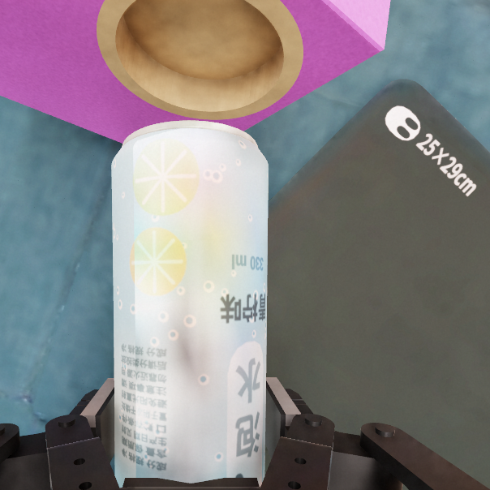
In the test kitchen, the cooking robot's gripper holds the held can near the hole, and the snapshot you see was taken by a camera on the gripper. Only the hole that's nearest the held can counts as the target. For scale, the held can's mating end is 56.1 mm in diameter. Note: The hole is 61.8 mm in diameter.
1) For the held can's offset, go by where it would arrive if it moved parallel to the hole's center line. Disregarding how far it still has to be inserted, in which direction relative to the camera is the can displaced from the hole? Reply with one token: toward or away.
toward

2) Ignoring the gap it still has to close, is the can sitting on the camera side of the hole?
Yes

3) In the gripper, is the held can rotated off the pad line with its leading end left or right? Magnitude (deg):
right, 1°

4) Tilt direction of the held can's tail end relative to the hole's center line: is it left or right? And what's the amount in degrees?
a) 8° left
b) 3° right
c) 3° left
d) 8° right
d

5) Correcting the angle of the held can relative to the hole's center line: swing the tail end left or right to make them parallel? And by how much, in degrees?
left, 8°

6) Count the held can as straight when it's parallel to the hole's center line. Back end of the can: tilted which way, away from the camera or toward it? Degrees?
Away from the camera, 4°

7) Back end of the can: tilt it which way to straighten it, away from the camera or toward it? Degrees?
Toward the camera, 4°

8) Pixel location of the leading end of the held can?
[189, 150]

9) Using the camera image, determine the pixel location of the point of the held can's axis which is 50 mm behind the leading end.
[188, 289]

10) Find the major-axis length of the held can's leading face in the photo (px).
137 px

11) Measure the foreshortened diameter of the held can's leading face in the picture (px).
54 px

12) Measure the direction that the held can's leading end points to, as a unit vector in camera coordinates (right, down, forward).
[0.01, -1.00, -0.06]

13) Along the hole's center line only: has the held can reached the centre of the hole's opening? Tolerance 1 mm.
no

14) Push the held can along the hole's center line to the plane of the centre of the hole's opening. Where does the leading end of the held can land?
[202, 57]
